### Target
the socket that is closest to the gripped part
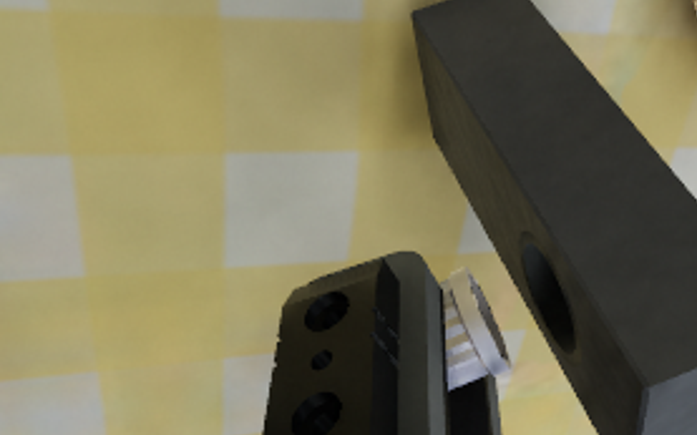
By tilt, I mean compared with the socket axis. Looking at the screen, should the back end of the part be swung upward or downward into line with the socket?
upward
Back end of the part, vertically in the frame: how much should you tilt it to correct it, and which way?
3°, up
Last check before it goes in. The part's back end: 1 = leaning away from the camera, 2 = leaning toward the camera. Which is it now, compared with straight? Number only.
1
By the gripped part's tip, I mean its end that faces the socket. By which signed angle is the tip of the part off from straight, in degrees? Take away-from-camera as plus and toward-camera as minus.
-15°
